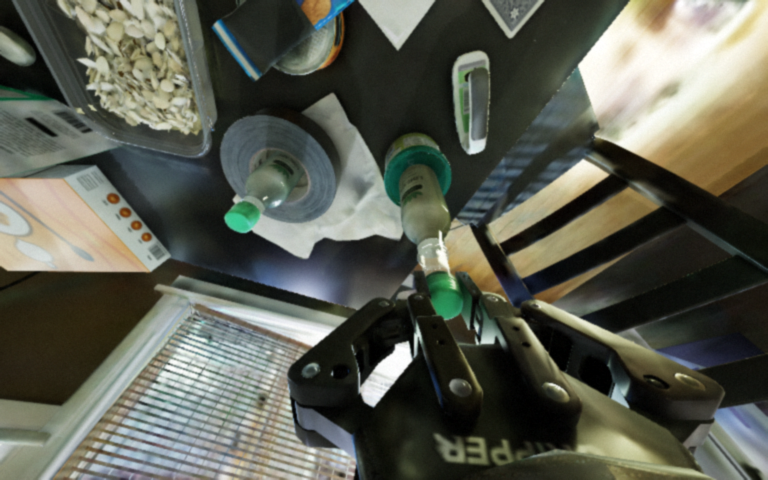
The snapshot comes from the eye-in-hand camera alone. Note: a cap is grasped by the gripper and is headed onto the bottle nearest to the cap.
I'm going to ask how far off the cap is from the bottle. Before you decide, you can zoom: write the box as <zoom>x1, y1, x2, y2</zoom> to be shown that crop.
<zoom>390, 220, 490, 320</zoom>
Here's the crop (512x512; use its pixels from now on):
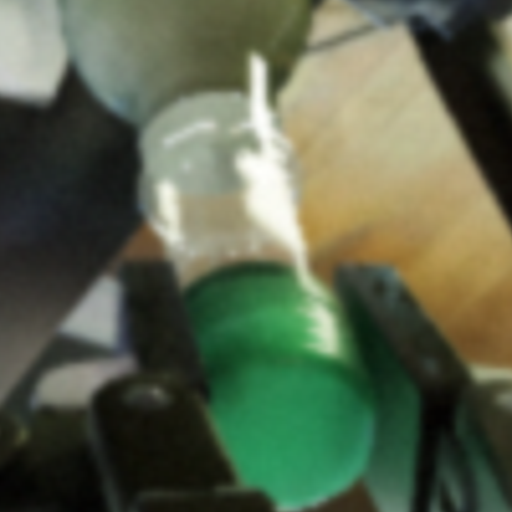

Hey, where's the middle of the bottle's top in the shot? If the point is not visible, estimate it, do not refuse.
(240, 280)

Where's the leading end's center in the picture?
(252, 335)

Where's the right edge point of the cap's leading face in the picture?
(344, 319)

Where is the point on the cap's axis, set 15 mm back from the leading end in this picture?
(270, 407)

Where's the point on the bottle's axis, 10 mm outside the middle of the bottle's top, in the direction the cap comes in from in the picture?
(251, 335)

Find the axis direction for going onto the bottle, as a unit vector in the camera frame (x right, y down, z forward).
[0.02, -0.64, 0.77]

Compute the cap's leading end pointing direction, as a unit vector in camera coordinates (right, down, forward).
[0.06, -0.43, 0.90]

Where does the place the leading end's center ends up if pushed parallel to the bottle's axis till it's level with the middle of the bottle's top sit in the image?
(240, 281)

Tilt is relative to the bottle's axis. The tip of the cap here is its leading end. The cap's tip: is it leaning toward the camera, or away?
away

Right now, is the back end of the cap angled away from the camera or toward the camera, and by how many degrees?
Toward the camera, 14 degrees
